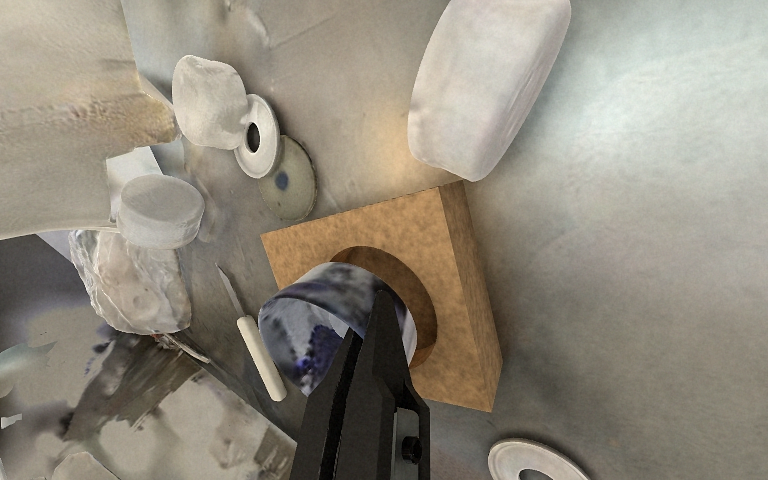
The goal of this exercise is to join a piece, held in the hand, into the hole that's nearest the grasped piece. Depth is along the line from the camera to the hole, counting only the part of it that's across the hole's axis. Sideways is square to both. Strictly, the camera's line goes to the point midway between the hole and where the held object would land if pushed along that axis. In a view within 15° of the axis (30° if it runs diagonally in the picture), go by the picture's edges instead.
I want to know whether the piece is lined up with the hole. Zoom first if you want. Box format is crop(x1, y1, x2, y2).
crop(260, 190, 490, 420)
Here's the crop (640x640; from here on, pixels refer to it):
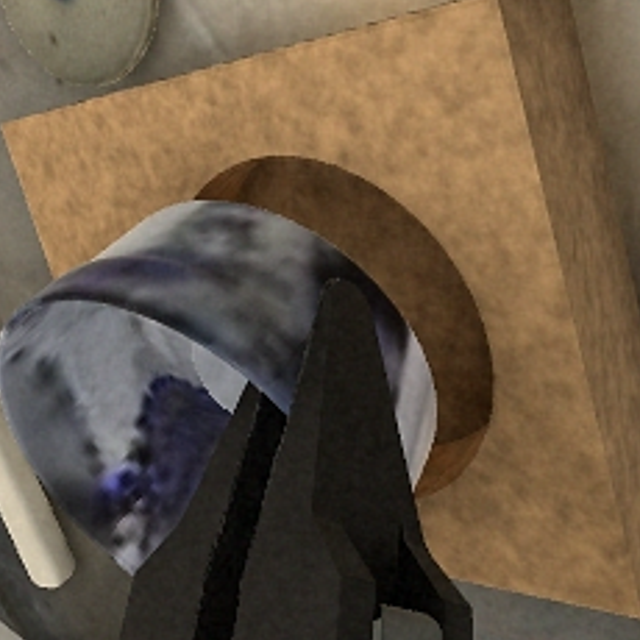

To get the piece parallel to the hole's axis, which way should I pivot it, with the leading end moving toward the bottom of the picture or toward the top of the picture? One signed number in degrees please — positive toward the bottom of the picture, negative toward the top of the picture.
10.1

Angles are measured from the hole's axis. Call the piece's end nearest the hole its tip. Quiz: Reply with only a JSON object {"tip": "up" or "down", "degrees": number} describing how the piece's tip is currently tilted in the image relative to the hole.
{"tip": "up", "degrees": 10.1}

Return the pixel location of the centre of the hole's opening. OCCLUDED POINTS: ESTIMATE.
(313, 336)

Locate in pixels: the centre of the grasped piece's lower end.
(271, 348)

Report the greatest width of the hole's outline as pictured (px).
387 px

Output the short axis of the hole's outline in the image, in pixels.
273 px

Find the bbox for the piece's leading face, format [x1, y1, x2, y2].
[129, 196, 438, 481]

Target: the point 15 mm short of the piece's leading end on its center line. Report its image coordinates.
(220, 415)

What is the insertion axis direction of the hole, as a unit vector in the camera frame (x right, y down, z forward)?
[0.51, -0.27, 0.82]

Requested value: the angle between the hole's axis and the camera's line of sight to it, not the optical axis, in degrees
45.6°

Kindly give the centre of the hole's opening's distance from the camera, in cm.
13.4 cm

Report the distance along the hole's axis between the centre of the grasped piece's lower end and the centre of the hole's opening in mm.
9 mm

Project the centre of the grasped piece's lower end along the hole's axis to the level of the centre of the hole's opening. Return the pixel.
(302, 322)

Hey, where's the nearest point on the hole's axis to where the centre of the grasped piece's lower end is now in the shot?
(282, 363)

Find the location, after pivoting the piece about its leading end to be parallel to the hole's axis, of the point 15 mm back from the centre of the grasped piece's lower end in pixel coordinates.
(211, 399)
